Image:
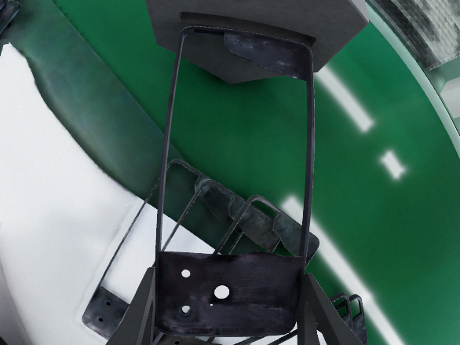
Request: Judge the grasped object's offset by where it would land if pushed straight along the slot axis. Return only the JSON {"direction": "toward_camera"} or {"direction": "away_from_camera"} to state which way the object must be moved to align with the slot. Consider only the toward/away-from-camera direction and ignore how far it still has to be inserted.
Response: {"direction": "toward_camera"}
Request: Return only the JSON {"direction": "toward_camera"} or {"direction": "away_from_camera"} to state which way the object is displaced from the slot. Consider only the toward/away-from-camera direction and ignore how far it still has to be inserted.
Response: {"direction": "away_from_camera"}
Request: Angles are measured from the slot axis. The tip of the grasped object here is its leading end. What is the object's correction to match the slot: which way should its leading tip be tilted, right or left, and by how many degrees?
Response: Right, 3 degrees
